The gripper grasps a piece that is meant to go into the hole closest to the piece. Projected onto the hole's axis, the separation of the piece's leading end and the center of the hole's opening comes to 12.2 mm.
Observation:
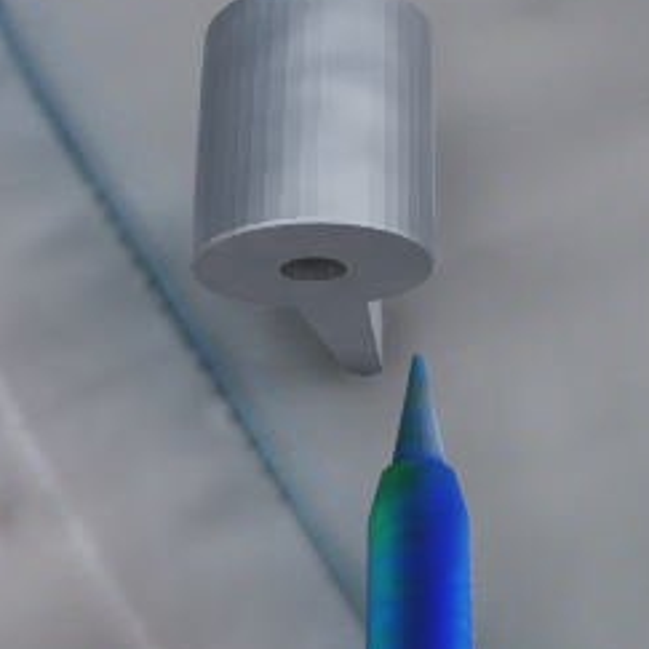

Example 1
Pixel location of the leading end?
(418, 358)
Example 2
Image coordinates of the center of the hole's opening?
(313, 269)
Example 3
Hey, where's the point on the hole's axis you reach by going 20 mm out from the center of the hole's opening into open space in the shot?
(312, 419)
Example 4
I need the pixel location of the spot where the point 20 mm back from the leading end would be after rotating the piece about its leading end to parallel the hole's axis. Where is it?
(420, 514)
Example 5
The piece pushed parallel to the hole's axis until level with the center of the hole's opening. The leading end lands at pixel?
(417, 269)
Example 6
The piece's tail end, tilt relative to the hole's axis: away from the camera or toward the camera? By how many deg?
24° toward
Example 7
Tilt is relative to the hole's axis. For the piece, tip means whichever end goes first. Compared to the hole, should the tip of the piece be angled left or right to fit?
Left.
